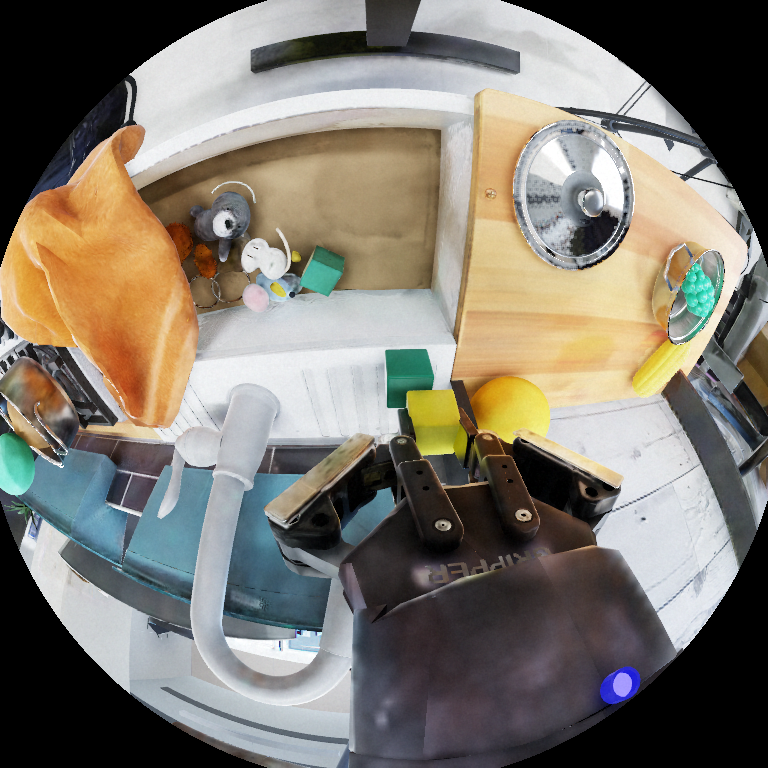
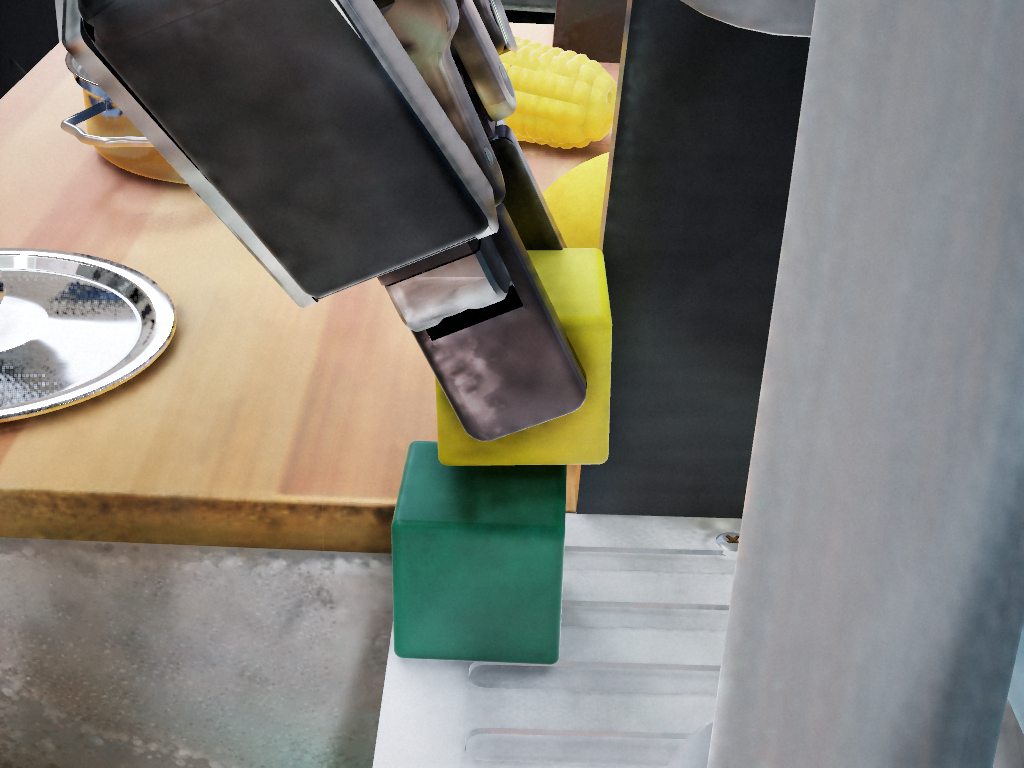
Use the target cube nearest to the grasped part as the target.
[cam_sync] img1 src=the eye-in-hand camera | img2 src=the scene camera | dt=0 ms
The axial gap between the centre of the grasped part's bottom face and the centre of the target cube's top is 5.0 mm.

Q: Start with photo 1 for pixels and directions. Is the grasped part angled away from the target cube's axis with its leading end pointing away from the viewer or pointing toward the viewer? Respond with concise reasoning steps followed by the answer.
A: Leading end at (428, 405)
20 mm back along its center line: (432, 429)
If it were straight, that would be at (433, 430)
The difference has a component of 1.2 px toward the viewer
At about 0.93 px/mm, that's 1.2 / 0.93 = 1.3 mm
Its tail end leans asin(1.3 / 20) = 4° that way, so its leading end points away from the viewer
So: Away

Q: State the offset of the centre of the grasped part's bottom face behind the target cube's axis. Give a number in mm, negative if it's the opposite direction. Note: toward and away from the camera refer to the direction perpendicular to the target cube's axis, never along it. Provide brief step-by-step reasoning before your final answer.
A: Photo 1: leading end at (428, 405), target cube at (410, 394)
Photo 2: leading end at (522, 424), target cube at (483, 480)
Let g be the gap along the axis, d the offset away from photo 1's camera, and s the offset to the right in photo 1
s ≈ 10.4 mm
In photo 1 it looks 9.3 mm out along the axis: 0.74 g + 0.67 d - 0.03 s = 9.3
In photo 2 it looks 6.7 mm across the axis (right is positive): 0.98 d - 0.18 s = 6.7
Solving: g = 5.1 mm, d = 8.7 mm
So: +8.7

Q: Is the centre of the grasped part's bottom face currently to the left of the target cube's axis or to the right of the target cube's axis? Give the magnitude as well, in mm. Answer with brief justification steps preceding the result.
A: Leading end at (428, 405), target cube at (410, 394)
Gap along the axis ≈ 5.0 mm
Pushed straight on, it lands at (427, 399)
Its miss has a component of 15.9 px to the right
Scale that way ≈ 1.53 px/mm
Offset = 15.9 / 1.53 = 10.4 mm
So: Right, 10.4 mm

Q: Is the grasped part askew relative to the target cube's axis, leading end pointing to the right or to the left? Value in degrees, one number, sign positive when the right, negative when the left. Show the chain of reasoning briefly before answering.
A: Leading end at (428, 405)
20 mm back along its center line: (432, 429)
If it were straight, that would be at (433, 430)
The difference has a component of 1.0 px to the left
At about 1.65 px/mm, that's 1.0 / 1.65 = 0.6 mm
Its tail end leans asin(0.6 / 20) = 2° that way, so its leading end points to the right
So: +2

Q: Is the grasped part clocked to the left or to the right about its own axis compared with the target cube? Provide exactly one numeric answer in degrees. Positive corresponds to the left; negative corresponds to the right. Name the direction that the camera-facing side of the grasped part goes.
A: +2

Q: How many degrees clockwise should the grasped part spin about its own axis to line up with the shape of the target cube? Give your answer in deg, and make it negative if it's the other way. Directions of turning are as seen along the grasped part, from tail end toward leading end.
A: +2
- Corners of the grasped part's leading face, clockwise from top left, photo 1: (406, 389), (453, 388), (447, 419), (405, 421)
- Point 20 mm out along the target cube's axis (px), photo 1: (413, 418)
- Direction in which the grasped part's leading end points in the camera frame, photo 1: [-0.01, -0.67, 0.75]
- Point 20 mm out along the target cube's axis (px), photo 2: (487, 380)
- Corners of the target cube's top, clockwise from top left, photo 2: (410, 434), (567, 443), (565, 531), (391, 521)
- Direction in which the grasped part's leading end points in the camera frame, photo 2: [0.02, 0.86, 0.50]
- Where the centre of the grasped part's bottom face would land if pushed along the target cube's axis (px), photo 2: (521, 448)
